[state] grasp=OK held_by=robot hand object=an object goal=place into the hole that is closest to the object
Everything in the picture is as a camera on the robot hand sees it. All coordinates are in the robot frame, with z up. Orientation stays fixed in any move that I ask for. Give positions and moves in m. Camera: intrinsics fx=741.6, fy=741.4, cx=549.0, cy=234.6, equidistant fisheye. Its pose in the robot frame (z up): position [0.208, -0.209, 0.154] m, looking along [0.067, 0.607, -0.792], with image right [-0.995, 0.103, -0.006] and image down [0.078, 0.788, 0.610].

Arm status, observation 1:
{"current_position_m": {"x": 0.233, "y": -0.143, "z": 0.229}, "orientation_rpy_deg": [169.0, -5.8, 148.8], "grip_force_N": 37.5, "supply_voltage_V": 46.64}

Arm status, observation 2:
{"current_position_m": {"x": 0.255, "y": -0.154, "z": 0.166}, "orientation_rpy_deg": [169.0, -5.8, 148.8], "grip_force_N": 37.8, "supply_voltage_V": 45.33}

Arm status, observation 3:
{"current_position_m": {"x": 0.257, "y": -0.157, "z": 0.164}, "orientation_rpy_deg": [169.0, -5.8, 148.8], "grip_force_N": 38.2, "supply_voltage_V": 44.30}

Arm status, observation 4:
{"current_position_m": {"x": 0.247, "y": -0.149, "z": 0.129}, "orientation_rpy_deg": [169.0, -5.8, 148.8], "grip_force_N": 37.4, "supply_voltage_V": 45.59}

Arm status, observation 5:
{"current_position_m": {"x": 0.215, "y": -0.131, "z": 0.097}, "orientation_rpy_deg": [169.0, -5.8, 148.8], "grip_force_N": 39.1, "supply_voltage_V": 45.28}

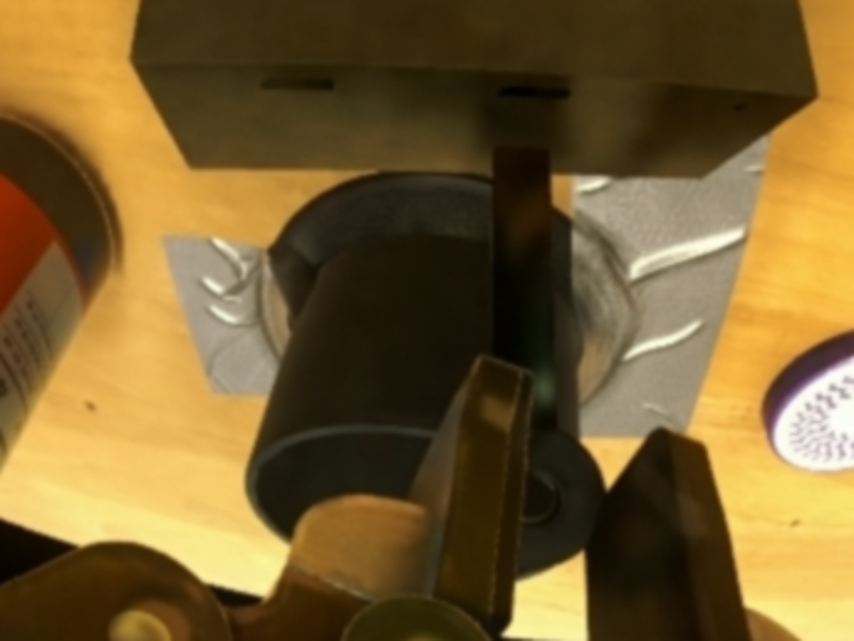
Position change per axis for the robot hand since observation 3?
{"x": -0.042, "y": 0.026, "z": -0.067}

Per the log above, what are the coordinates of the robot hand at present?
{"x": 0.215, "y": -0.131, "z": 0.097}

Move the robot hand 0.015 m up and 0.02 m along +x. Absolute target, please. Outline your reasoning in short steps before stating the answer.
Now at {"x": 0.215, "y": -0.131, "z": 0.097}
Move by {"x": 0.020, "y": 0.000, "z": 0.015}
x: 0.215 + 0.020 = 0.235
y: -0.131 + 0.000 = -0.131
z: 0.097 + 0.015 = 0.112
Answer: {"x": 0.235, "y": -0.131, "z": 0.112}

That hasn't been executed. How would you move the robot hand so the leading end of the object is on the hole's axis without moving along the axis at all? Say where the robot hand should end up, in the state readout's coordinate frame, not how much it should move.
{"x": 0.213, "y": -0.131, "z": 0.097}
